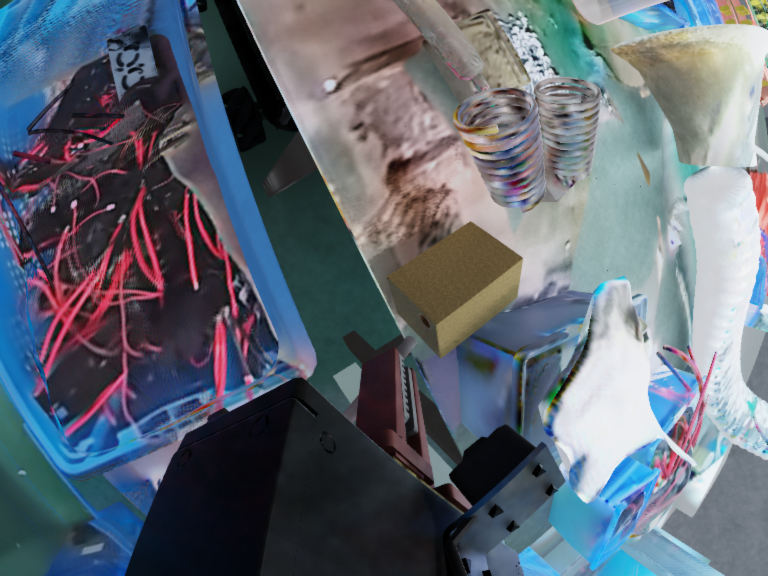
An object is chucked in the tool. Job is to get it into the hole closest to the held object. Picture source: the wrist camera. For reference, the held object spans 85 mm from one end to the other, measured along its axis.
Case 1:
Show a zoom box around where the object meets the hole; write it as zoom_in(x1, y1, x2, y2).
zoom_in(360, 270, 460, 370)
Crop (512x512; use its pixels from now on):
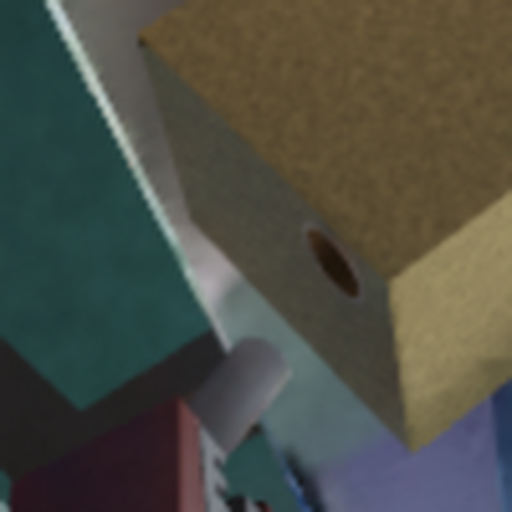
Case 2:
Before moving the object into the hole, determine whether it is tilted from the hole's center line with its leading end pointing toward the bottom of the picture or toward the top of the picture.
Up
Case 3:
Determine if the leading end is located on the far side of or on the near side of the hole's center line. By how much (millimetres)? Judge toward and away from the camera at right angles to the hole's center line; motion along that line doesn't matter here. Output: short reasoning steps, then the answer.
Leading end at (272, 348), hole at (333, 263)
Gap along the axis ≈ 9.3 mm
Pushed straight in, it lands at (344, 295)
Its miss has a component of 9.5 px to the far side
Scale that way ≈ 2.69 px/mm
Offset = 9.5 / 2.69 = 3.5 mm
=> Far side, 3.5 mm
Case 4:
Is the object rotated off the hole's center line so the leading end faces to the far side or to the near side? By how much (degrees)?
Far side, 7°
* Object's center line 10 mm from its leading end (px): (212, 423)
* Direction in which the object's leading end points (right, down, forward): [0.61, -0.69, 0.38]
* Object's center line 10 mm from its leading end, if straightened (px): (192, 406)
